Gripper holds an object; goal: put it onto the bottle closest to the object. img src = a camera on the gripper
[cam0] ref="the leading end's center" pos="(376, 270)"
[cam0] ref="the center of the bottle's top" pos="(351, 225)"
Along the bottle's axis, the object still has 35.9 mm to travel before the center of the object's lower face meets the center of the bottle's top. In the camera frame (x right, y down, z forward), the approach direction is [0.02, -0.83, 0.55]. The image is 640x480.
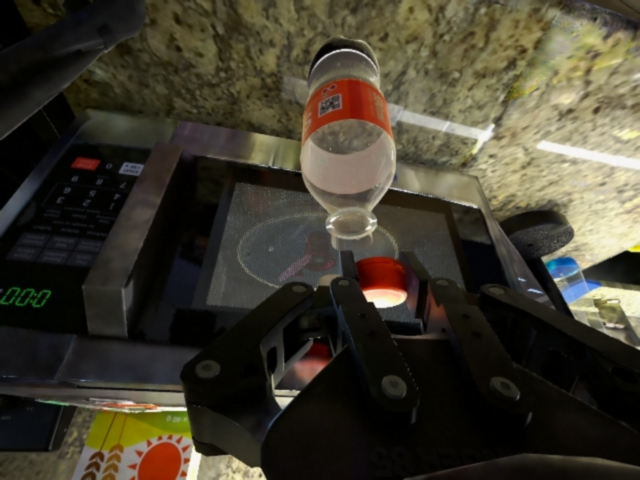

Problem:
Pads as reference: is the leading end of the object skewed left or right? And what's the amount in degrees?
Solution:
right, 1°
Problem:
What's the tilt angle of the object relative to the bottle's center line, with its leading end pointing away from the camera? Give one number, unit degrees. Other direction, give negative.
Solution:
0
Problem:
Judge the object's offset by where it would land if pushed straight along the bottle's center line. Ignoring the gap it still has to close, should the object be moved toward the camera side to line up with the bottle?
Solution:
No
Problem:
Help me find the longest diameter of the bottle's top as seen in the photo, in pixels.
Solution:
52 px
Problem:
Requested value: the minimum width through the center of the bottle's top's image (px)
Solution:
30 px
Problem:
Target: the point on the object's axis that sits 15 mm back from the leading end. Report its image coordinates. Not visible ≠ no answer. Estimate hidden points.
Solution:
(378, 295)
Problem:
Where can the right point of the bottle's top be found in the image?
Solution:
(377, 223)
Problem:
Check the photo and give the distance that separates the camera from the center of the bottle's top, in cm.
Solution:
18.6 cm
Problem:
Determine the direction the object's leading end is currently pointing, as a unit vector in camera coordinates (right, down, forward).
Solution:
[0.03, -0.84, 0.54]
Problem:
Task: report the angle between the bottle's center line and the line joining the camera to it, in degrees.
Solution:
54°
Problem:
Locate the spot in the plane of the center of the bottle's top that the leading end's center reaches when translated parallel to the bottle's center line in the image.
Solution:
(371, 218)
